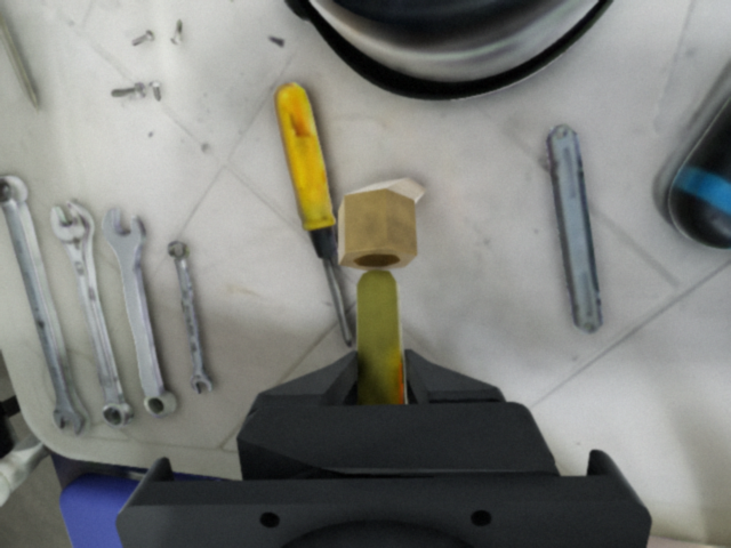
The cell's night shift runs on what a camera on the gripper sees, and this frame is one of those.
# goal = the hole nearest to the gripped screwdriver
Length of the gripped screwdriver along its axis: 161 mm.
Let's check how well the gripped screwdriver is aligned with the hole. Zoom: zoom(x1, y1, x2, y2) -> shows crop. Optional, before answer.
zoom(240, 190, 480, 430)
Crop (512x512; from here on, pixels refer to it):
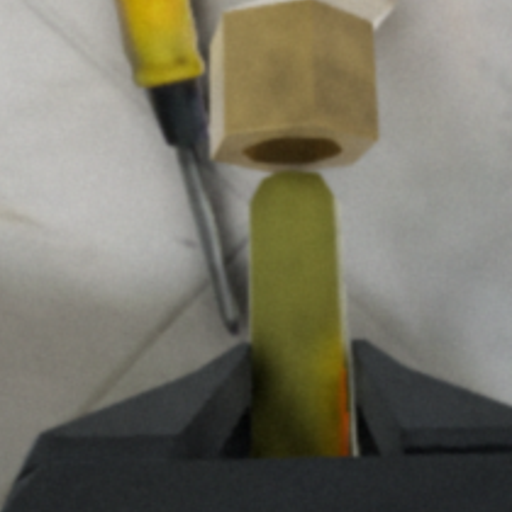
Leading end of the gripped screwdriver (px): x=293, y=177
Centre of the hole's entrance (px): x=292, y=151
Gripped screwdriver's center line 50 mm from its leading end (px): x=299, y=415
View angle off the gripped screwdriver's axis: 70°
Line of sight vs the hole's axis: 73°
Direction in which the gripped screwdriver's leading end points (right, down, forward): [-0.02, -0.94, 0.33]
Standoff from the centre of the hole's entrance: 5.1 mm
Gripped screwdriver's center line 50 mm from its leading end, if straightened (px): x=300, y=416
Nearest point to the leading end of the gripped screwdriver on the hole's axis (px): x=293, y=174
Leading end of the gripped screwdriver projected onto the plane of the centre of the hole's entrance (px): x=292, y=154
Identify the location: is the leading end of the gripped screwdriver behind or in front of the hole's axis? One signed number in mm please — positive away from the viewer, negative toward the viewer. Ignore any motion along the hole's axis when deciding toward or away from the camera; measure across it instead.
2.5
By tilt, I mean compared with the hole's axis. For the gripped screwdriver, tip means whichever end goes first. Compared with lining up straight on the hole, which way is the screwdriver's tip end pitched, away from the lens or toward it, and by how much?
Away from the lens, 5°
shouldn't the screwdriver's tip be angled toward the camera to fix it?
yes
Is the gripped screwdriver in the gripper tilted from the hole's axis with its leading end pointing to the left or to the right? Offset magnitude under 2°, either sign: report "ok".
ok
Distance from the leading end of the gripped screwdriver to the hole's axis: 2.5 mm
